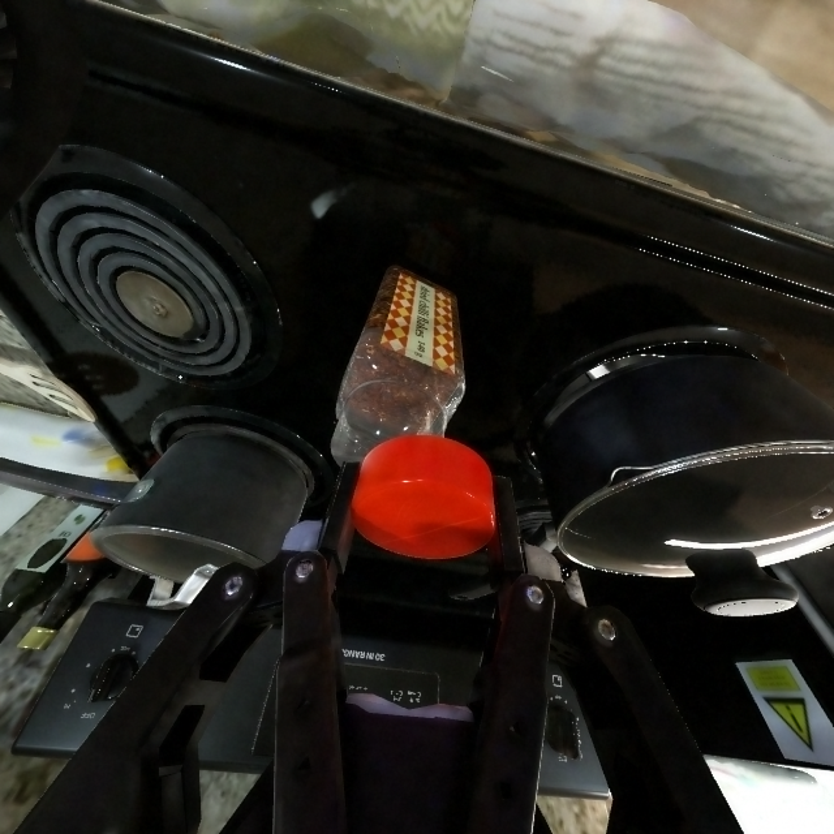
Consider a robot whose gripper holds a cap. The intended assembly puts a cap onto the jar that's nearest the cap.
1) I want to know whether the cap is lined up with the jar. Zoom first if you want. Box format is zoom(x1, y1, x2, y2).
zoom(300, 290, 610, 600)
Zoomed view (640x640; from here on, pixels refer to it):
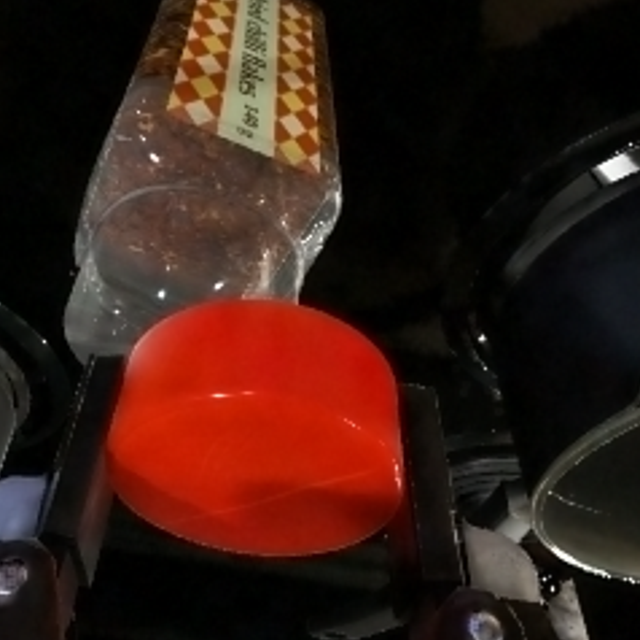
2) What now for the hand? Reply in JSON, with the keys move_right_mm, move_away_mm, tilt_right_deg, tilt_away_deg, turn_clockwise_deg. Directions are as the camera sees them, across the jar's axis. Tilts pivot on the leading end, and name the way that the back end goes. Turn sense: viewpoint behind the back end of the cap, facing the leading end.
{"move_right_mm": -17.5, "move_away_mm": -3.6, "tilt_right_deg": 2, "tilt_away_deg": 4, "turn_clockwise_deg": 0}
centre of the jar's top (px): (181, 345)
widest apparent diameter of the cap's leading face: 268 px
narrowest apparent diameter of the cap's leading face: 170 px
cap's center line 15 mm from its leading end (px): (253, 456)
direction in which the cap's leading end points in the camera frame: [0.10, -0.65, 0.75]
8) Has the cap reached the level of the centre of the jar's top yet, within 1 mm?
no
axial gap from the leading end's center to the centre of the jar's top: 7.1 mm
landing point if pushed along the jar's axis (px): (260, 364)
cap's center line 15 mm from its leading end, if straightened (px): (254, 459)
